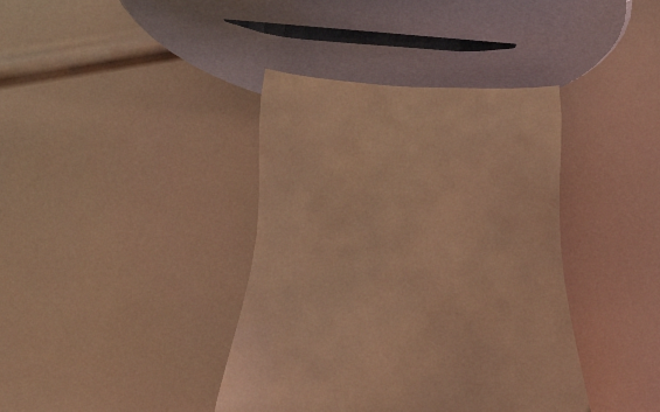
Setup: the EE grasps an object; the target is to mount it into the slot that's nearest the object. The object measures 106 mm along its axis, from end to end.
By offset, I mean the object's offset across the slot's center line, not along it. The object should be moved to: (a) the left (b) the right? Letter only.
a
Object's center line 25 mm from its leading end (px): (407, 202)
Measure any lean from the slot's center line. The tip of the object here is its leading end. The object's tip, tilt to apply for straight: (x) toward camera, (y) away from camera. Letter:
x
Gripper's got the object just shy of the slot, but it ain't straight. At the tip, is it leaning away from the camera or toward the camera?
Away
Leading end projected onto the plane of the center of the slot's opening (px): (415, 41)
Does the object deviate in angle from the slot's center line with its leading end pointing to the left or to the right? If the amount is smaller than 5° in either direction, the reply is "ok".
ok
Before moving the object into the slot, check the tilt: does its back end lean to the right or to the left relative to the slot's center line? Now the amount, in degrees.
0°
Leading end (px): (412, 80)
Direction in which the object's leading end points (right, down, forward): [0.05, -0.90, 0.44]
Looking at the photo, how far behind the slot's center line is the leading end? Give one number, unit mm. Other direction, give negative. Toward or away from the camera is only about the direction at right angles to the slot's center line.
-0.3
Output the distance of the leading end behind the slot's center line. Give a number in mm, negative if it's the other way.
-0.3
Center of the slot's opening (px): (371, 38)
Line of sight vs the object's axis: 59°
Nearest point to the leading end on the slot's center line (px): (367, 78)
